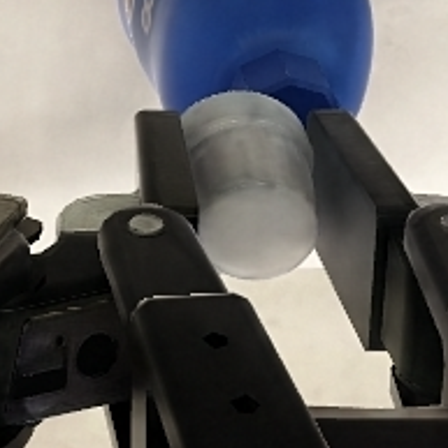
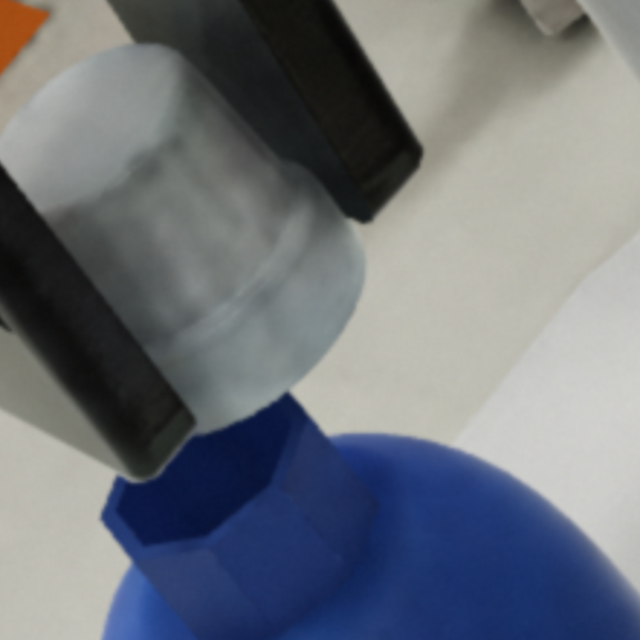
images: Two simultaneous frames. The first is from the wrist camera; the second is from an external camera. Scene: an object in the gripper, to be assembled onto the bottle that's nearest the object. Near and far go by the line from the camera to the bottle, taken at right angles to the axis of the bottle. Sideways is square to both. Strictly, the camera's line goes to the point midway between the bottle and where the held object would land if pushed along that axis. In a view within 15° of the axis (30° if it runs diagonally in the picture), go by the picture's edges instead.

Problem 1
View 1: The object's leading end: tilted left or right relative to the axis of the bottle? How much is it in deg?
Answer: 0 degrees
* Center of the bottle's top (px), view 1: (290, 125)
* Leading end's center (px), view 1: (235, 151)
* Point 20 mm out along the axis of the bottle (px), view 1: (315, 189)
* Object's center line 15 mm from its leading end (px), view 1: (249, 201)
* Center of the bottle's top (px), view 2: (204, 466)
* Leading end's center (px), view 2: (237, 325)
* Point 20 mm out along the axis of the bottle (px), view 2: (72, 301)
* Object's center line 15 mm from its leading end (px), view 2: (139, 200)
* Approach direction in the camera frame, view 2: [0.52, 0.64, 0.57]
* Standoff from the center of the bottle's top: 5.0 mm
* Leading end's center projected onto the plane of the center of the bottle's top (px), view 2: (269, 366)
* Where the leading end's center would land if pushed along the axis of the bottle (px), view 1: (231, 136)
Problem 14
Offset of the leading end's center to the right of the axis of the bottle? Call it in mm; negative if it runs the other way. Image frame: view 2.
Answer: 9.1
